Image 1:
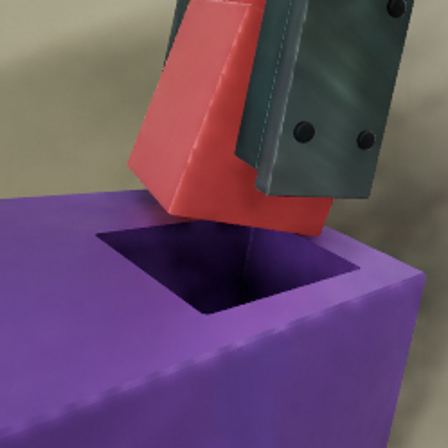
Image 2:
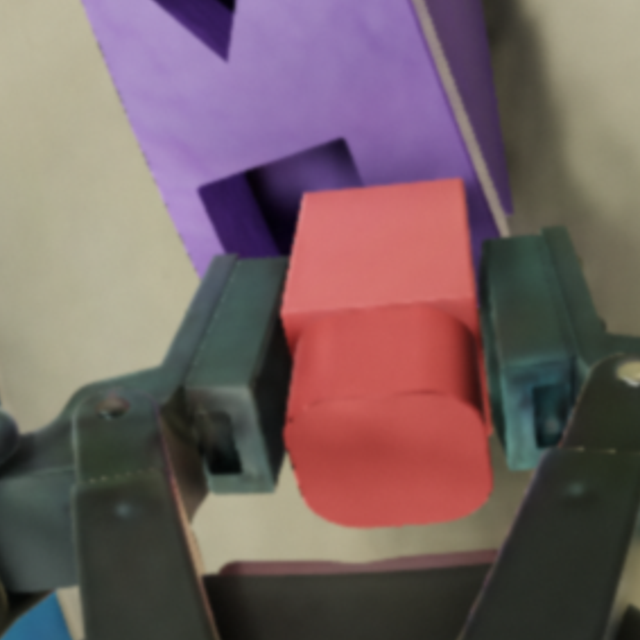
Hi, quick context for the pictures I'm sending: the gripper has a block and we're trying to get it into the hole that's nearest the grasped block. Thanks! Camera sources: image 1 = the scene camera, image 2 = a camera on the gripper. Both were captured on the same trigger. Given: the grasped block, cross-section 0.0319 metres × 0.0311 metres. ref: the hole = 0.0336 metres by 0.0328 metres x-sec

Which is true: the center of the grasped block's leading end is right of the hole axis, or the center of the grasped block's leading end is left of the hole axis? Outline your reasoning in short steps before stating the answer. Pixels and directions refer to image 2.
Leading end at (393, 253), hole at (300, 236)
Gap along the axis ≈ 3.4 mm
Pushed straight in, it lands at (393, 247)
Its miss has a component of 93.7 px right
Scale that way ≈ 4.94 px/mm
Offset = 93.7 / 4.94 = 19.0 mm
Final answer: right

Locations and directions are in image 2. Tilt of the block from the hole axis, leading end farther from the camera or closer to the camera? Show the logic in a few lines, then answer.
If it were straight, the block would be seen about 23° from end-on
It's seen about 33° from end-on
Its rear end leans 33 - 23 = 10° farther from the camera, so its leading end points closer to the camera
Final answer: closer

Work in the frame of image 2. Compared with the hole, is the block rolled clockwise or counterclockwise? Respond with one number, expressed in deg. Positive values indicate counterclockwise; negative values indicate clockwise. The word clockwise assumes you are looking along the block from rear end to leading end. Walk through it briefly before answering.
Across its leading end, its midline runs from (316, 260) to (470, 245)
Matched to the hole, that would run from (321, 275) to (466, 230)
So it's rolled about 14° clockwise
Final answer: -14
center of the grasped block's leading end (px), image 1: (223, 200)
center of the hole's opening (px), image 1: (235, 252)
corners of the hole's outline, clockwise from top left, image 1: (93, 233), (254, 213), (362, 268), (205, 316)
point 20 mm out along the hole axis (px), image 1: (255, 146)
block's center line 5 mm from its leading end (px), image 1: (231, 178)
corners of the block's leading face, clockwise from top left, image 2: (302, 192), (463, 176), (478, 308), (329, 322)
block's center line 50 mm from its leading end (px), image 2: (390, 427)
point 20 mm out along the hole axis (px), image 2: (286, 276)
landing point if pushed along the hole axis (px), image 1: (220, 216)

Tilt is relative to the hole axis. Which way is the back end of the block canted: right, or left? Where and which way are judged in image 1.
It's canted right.

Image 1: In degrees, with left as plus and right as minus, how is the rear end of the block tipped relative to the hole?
-10°
